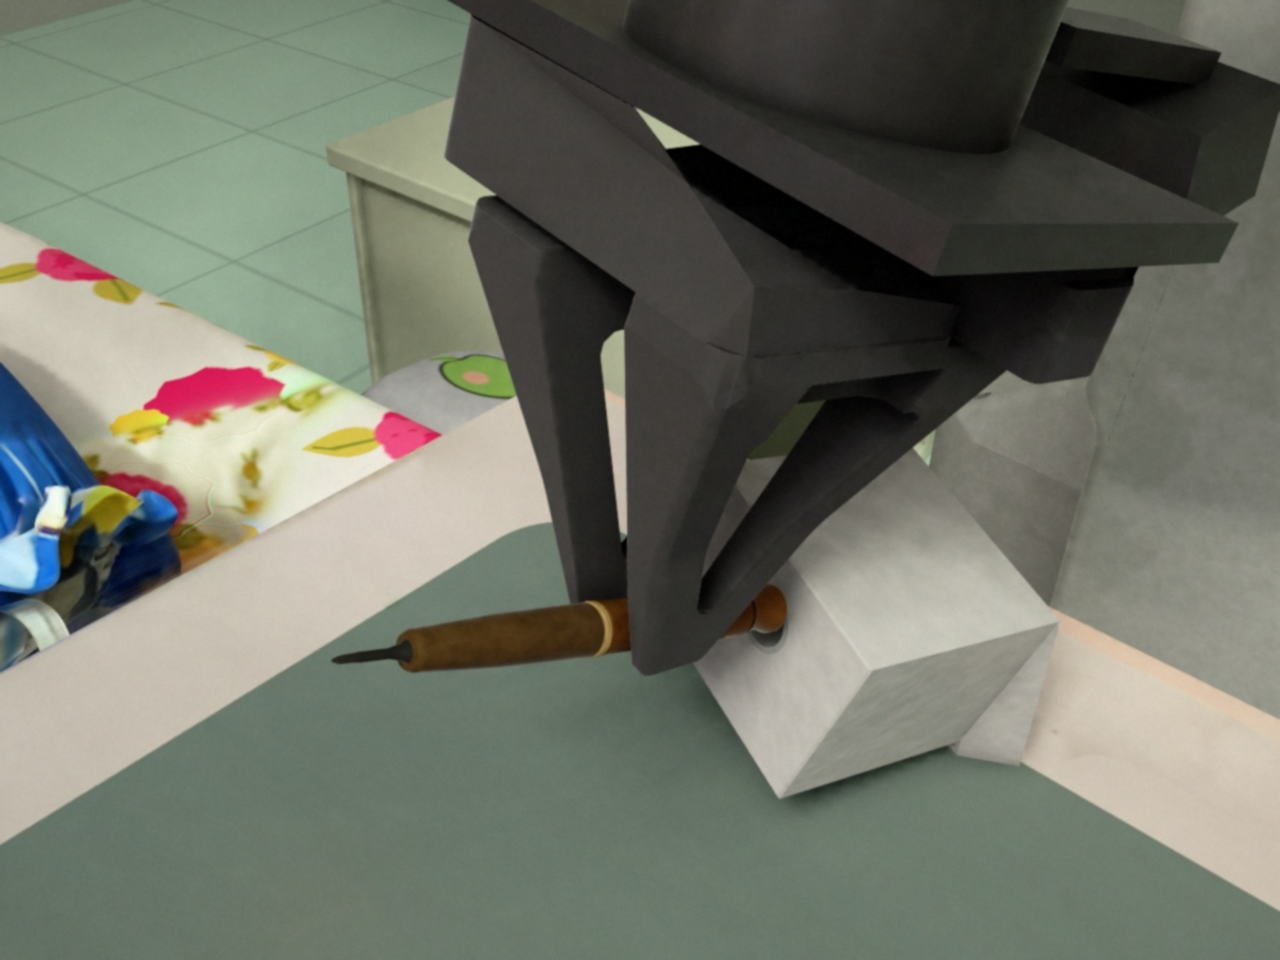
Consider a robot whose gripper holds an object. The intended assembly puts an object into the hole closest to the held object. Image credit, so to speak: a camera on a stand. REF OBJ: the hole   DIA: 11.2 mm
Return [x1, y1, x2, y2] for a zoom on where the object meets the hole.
[670, 500, 850, 680]
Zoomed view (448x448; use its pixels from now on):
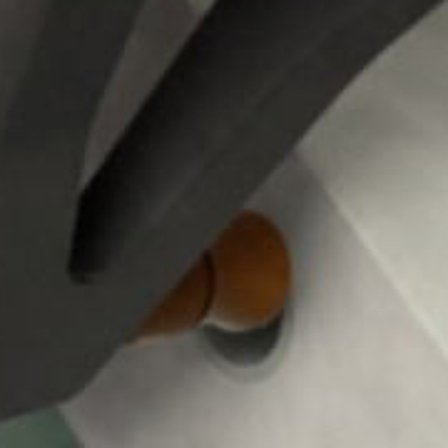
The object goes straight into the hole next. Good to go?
No. Swing the object's tail end 3° down in the image and 11° away from the camera, pivoting on its leading end. Shift the object 2.2 mm down in the image and 7.9 mm away from the camera. Then guide it straight in.
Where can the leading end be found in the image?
(247,268)
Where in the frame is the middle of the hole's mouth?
(236,298)
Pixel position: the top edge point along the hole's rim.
(221,230)
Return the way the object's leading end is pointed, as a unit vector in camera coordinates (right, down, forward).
[0.70, -0.01, 0.71]
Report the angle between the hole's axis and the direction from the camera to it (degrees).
51
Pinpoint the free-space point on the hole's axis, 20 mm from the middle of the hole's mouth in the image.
(40,340)
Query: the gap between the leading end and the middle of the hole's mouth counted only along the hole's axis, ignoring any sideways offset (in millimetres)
4.7
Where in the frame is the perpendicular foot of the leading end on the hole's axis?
(192,308)
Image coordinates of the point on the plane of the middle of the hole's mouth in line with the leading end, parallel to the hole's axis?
(292,258)
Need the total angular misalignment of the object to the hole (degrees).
12
